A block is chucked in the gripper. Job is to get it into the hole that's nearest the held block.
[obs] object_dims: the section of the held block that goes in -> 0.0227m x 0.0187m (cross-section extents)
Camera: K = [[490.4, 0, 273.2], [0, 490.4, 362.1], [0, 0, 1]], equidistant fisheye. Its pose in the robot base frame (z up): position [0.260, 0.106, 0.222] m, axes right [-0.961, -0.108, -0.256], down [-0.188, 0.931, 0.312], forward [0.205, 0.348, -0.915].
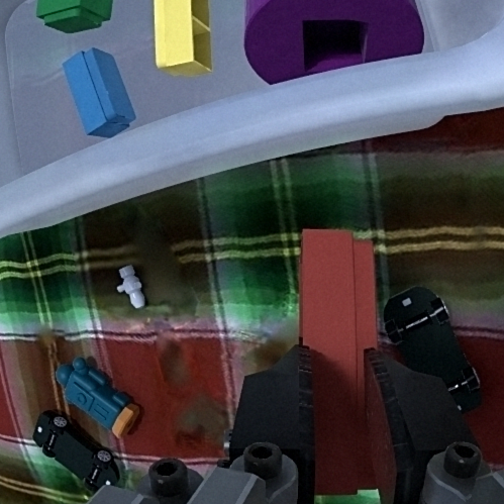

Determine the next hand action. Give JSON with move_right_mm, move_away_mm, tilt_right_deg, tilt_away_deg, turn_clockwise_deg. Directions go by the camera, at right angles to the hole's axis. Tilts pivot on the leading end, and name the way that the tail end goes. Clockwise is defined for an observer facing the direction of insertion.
{"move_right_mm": 6.3, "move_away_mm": -9.1, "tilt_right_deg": 2, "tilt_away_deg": 1, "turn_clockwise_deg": -4}
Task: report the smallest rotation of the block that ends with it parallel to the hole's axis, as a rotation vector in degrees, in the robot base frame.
[-1, -1, 2]
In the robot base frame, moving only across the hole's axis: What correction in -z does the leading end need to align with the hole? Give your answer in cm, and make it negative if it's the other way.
-0.7
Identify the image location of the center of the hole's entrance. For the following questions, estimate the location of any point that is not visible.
x=335, y=46
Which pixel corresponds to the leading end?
x=333, y=247
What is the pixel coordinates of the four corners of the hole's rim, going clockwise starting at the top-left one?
x=302, y=20, x=369, y=19, x=363, y=70, x=304, y=72
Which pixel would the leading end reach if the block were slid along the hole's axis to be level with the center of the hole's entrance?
x=318, y=66
